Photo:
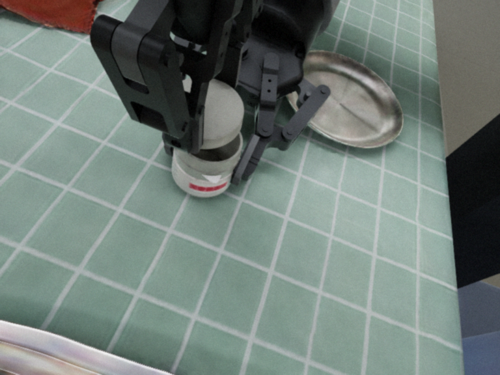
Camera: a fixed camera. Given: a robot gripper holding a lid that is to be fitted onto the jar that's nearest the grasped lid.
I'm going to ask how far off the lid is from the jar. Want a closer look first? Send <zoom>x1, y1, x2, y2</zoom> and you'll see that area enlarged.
<zoom>110, 70, 270, 230</zoom>
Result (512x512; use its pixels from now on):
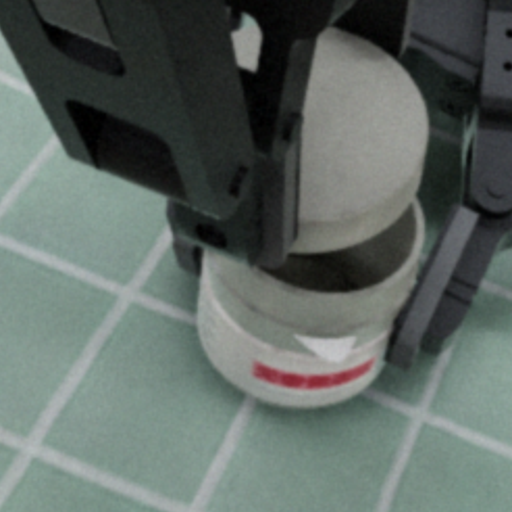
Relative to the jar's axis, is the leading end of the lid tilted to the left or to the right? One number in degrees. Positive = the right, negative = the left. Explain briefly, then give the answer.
Leading end at (299, 151)
10 mm back along its center line: (300, 119)
If it were straight, that would be at (306, 117)
The difference has a component of 4.9 px to the left
At about 4.94 px/mm, that's 4.9 / 4.94 = 1.0 mm
Its top leans asin(1.0 / 10) = 6° that way, so its leading end points to the right
Answer: 6
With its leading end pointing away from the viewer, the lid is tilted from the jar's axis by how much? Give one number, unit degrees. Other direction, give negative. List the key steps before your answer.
Leading end at (299, 151)
10 mm back along its center line: (300, 119)
If it were straight, that would be at (306, 117)
The difference has a component of 2.6 px toward the viewer
At about 3.48 px/mm, that's 2.6 / 3.48 = 0.7 mm
Its top leans asin(0.7 / 10) = 4° that way, so its leading end points away from the viewer
Answer: 4
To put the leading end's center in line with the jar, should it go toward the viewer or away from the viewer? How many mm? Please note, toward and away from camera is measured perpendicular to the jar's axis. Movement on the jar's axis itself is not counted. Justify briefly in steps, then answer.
Leading end at (299, 151), jar at (322, 213)
Gap along the axis ≈ 8.5 mm
Pushed straight on, it lands at (294, 177)
Its miss has a component of 27.7 px away from the viewer
Scale that way ≈ 3.45 px/mm
Offset = 27.7 / 3.45 = 8.0 mm
Answer: Toward, 8.0 mm
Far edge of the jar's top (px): (337, 137)
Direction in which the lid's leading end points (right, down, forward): [-0.15, 0.48, 0.87]
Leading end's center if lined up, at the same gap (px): (328, 187)
